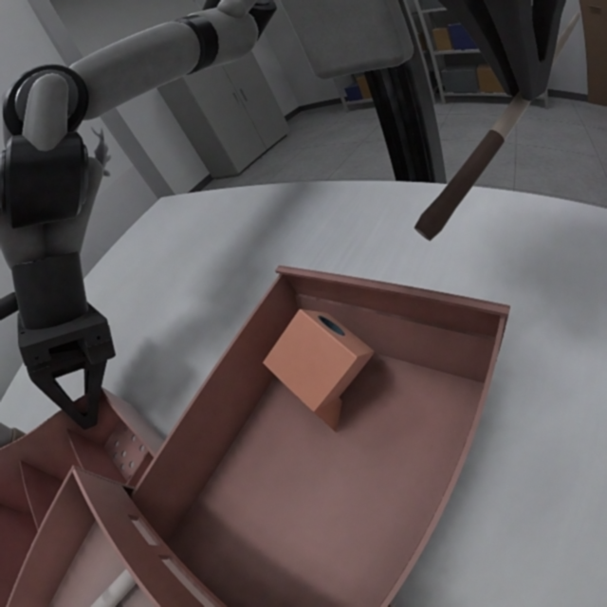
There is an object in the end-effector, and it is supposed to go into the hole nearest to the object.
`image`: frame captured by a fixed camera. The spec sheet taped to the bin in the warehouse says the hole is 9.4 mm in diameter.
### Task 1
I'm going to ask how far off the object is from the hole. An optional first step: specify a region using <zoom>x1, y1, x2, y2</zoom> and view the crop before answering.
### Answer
<zoom>260, 140, 540, 420</zoom>
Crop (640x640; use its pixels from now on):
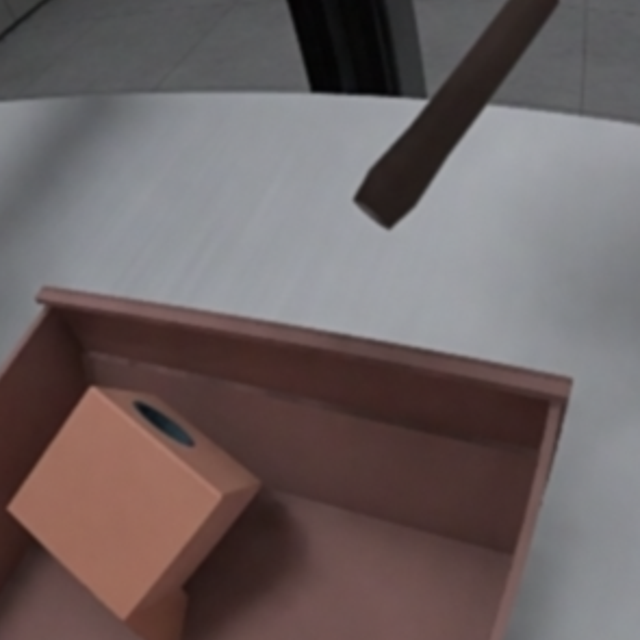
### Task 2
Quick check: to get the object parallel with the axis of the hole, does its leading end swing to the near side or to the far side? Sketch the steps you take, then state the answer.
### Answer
If it were straight, the object would be seen about 102° from end-on
It's seen about 98° from end-on
Its tail end leans 102 - 98 = 4° to the near side, so its leading end points to the far side
=> Near side
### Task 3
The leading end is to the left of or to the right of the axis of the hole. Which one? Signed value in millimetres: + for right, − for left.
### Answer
7.2
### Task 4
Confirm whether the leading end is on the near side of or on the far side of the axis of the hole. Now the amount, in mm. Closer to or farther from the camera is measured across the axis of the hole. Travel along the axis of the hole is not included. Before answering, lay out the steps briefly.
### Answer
Leading end at (371, 214), hole at (164, 423)
Gap along the axis ≈ 42.1 mm
Pushed straight in, it lands at (200, 456)
Its miss has a component of 5.3 px to the near side
Scale that way ≈ 1.43 px/mm
Offset = 5.3 / 1.43 = 3.7 mm
=> 3.7 mm to the near side
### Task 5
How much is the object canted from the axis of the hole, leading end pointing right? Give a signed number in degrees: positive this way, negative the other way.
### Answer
-5
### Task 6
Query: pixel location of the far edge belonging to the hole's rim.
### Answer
(168, 419)
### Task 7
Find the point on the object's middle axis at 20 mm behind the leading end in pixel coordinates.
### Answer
(453, 110)
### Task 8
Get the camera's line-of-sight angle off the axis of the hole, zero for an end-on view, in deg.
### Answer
78
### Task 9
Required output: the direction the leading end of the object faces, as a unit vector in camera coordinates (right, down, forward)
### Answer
[-0.60, 0.75, 0.28]
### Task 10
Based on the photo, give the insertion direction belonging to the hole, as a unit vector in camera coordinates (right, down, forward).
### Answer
[-0.55, 0.81, 0.20]
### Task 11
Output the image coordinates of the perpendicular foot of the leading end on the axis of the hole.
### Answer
(327, 190)
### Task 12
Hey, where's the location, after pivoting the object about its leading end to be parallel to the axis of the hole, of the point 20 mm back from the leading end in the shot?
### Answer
(442, 105)
